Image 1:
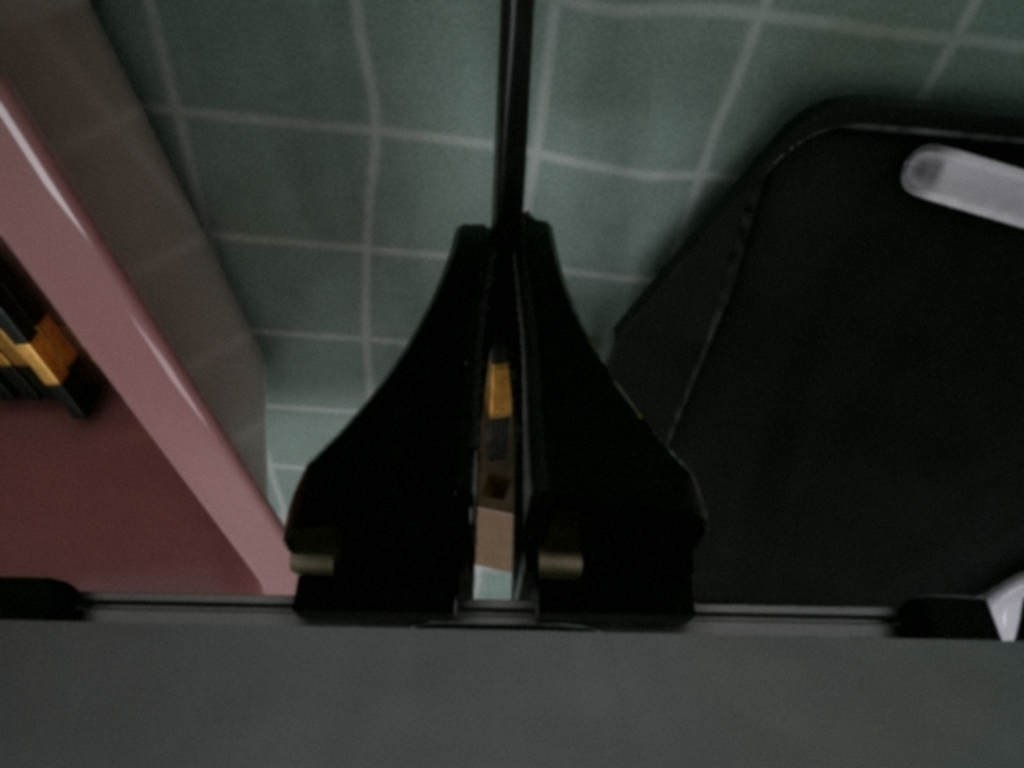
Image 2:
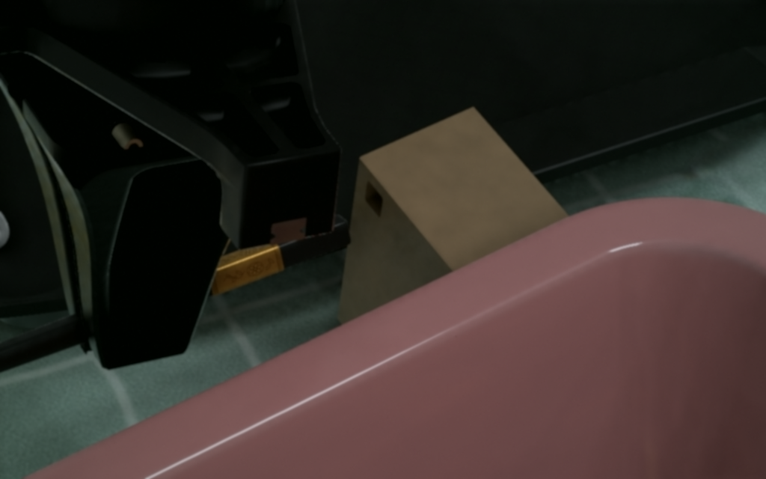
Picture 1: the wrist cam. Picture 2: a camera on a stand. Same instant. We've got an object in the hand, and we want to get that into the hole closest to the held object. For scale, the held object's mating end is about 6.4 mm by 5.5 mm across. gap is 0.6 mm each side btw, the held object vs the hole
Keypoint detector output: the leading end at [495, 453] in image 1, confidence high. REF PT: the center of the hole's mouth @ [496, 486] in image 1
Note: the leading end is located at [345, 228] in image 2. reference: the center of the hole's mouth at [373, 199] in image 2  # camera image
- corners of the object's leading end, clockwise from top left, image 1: [482, 445], [502, 442], [508, 460], [487, 464]
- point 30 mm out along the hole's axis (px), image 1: [484, 414]
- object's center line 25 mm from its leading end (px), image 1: [498, 387]
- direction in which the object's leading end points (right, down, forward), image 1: [-0.05, 0.70, 0.71]
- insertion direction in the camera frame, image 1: [0.08, 0.68, 0.73]
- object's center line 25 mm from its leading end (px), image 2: [249, 264]
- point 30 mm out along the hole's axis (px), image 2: [265, 247]
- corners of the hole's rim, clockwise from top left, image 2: [367, 179], [383, 198], [380, 218], [364, 199]
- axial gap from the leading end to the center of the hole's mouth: 8 mm
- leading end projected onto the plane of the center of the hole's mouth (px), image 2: [374, 215]
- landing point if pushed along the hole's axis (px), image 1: [498, 470]

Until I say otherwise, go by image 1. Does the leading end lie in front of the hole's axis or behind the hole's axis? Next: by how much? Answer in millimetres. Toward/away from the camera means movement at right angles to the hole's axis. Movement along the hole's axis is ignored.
behind, 5 mm

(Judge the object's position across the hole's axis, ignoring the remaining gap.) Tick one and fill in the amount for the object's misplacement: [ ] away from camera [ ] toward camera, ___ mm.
Away from camera, 5 mm

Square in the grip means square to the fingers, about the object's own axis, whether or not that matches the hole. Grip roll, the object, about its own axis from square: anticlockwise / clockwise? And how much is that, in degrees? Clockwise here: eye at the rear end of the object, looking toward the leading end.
anticlockwise, 14°

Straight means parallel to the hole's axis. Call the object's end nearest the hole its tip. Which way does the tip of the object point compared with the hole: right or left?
Left

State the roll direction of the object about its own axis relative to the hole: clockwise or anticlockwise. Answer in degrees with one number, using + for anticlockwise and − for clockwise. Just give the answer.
29

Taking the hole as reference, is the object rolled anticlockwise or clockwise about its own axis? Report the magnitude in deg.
anticlockwise, 29°

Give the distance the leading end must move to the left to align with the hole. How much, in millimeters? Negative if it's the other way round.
1

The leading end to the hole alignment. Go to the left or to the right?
left

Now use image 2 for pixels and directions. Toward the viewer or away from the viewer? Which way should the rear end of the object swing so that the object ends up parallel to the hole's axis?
toward

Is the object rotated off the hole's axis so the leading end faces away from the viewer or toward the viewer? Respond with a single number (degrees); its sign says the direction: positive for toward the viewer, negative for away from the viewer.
6
